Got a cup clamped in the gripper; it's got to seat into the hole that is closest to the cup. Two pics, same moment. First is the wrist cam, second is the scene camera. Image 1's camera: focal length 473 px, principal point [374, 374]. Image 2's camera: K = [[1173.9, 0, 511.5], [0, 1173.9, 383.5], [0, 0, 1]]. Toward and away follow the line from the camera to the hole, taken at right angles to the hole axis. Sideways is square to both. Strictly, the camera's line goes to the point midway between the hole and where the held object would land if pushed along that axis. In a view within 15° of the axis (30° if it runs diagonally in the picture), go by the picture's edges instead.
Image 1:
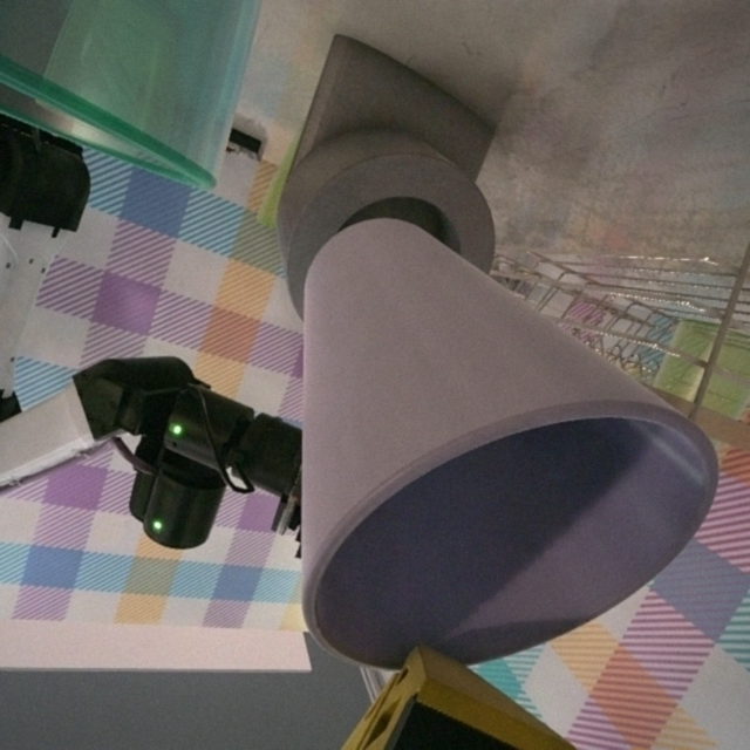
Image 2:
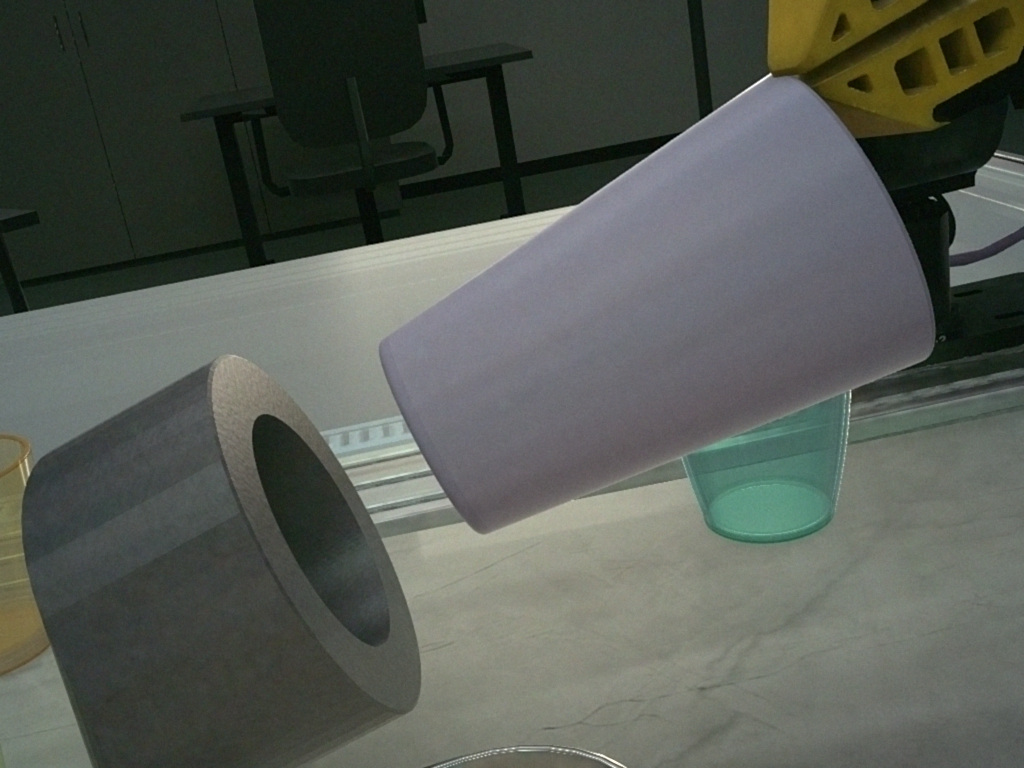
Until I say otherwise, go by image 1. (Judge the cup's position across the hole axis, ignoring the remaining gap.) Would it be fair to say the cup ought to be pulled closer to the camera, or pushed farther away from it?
pushed
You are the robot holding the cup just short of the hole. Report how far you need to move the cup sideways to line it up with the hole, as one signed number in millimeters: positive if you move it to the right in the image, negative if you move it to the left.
+11.4 mm
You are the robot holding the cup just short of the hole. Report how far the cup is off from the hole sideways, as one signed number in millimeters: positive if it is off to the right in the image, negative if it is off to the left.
-11.4 mm
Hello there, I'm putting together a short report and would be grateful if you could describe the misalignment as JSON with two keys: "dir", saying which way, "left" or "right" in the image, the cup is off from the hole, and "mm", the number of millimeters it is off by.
{"dir": "left", "mm": 11.4}
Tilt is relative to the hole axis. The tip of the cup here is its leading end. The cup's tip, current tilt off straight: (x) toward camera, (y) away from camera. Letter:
y
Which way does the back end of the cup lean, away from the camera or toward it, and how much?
Toward the camera, 2 degrees.
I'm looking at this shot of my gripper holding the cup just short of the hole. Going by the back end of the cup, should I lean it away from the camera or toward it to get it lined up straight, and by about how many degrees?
Away from the camera, 2°
